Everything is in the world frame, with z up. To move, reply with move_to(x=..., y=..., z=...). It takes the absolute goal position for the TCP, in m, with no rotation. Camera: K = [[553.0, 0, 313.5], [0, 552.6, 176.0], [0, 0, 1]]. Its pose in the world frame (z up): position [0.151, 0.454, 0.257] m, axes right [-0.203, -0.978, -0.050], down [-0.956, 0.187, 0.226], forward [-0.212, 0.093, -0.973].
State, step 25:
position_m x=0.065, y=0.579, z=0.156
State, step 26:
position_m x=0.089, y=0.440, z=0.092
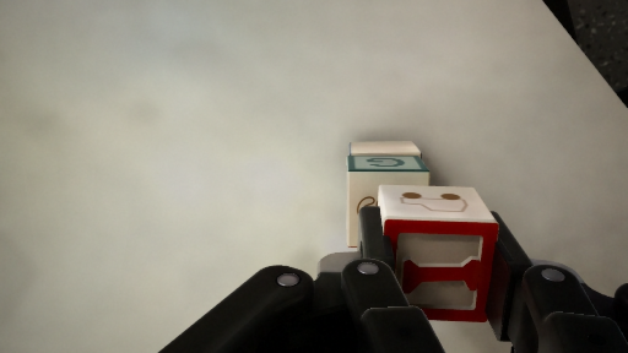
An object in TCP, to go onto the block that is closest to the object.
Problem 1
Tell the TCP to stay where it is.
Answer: move_to(x=0.089, y=0.440, z=0.092)
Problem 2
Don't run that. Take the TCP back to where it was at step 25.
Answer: move_to(x=0.065, y=0.579, z=0.156)
